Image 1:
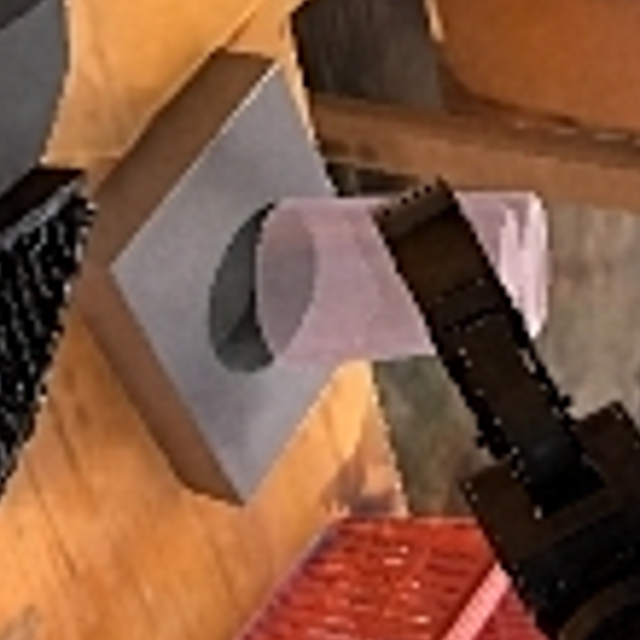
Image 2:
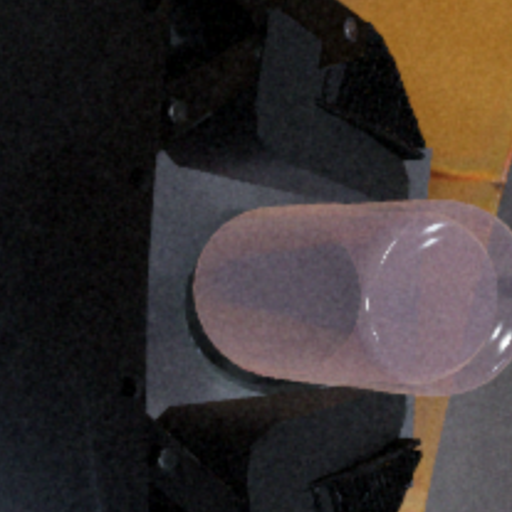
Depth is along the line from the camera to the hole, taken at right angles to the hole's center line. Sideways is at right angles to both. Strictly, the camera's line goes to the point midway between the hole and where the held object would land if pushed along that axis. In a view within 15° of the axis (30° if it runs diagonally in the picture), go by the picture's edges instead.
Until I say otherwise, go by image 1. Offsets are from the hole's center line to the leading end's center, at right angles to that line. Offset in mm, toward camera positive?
5 mm
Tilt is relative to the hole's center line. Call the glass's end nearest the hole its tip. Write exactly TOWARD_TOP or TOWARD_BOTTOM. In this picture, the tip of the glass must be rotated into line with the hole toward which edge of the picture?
TOWARD_TOP
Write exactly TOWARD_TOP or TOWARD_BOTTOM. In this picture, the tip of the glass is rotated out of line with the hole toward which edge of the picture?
TOWARD_BOTTOM
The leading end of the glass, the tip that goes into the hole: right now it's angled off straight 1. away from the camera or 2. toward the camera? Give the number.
2
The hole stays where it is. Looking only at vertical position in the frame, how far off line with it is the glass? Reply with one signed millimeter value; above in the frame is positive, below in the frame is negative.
+3 mm
